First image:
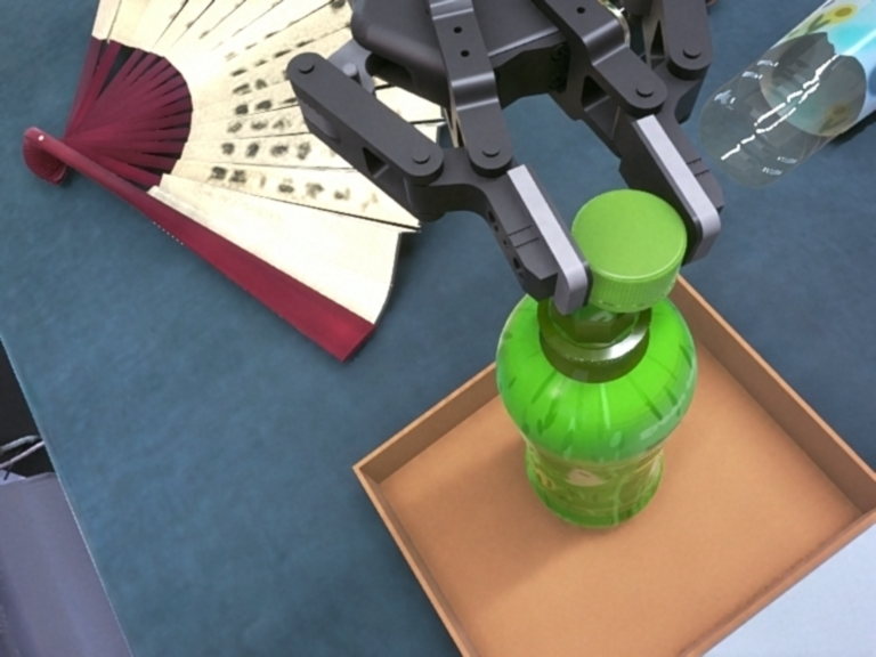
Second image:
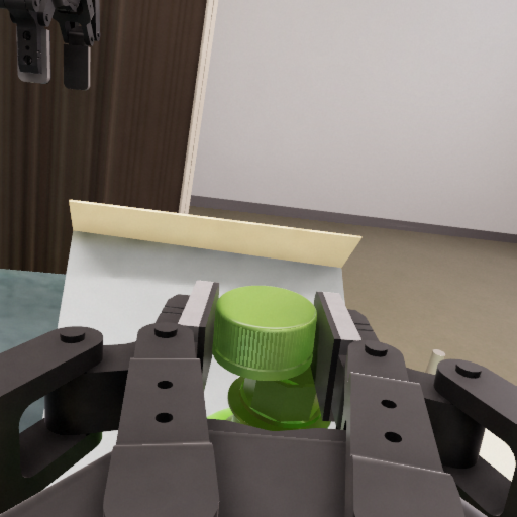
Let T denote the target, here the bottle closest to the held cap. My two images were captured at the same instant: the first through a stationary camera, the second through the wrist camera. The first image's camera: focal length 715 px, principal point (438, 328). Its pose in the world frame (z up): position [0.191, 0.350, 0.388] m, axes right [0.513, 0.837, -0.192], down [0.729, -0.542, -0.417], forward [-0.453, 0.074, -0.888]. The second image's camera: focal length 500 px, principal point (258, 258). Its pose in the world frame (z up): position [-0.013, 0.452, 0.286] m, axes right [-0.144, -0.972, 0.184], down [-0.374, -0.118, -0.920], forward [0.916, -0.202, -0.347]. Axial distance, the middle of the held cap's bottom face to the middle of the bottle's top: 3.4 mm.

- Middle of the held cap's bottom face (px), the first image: (621, 265)
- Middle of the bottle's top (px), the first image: (593, 288)
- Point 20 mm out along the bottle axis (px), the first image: (593, 252)
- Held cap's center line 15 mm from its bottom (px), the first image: (628, 234)
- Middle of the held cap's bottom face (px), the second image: (262, 351)
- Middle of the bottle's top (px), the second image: (289, 364)
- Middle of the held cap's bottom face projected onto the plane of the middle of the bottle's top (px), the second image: (260, 361)
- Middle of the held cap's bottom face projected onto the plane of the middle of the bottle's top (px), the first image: (620, 271)

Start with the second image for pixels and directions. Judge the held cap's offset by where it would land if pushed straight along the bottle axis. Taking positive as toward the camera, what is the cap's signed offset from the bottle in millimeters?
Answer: +3 mm

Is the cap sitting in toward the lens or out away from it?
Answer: in

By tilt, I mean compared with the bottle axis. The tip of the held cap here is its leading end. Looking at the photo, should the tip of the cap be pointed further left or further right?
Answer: It should be pointed further left.
